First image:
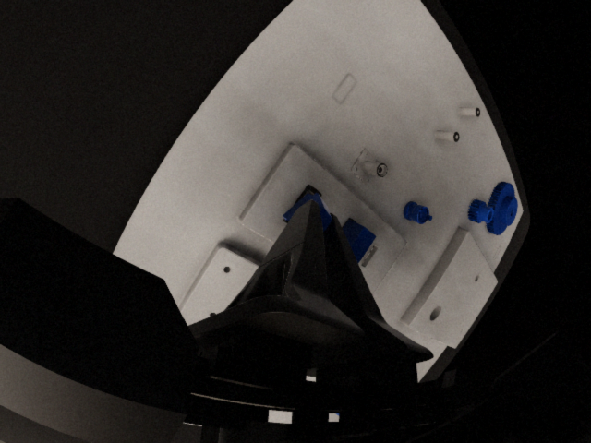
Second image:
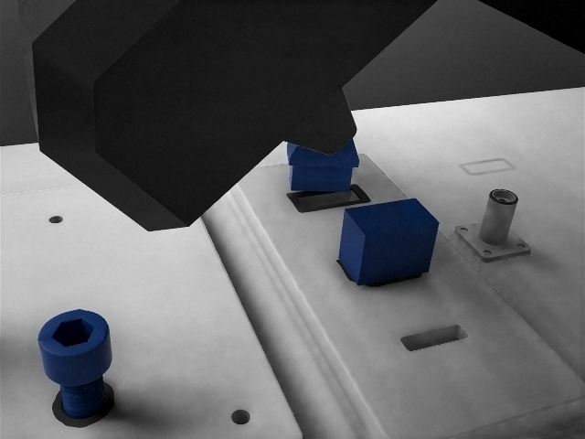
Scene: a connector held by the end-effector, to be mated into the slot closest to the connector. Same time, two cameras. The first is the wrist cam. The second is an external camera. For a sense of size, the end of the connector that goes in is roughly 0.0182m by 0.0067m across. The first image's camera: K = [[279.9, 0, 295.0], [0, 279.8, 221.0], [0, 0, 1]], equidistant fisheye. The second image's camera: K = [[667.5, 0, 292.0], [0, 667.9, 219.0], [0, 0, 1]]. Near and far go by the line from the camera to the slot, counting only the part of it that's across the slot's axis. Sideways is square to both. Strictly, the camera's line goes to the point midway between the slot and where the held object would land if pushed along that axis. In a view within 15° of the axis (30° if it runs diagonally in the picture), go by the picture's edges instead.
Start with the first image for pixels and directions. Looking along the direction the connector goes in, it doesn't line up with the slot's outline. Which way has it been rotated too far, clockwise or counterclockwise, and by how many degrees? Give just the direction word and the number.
clockwise 16
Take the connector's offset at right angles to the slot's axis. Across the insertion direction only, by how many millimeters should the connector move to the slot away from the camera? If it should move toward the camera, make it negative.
+3.6 mm
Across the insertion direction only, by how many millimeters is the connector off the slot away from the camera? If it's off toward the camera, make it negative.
-3.6 mm
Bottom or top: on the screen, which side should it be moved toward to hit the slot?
top
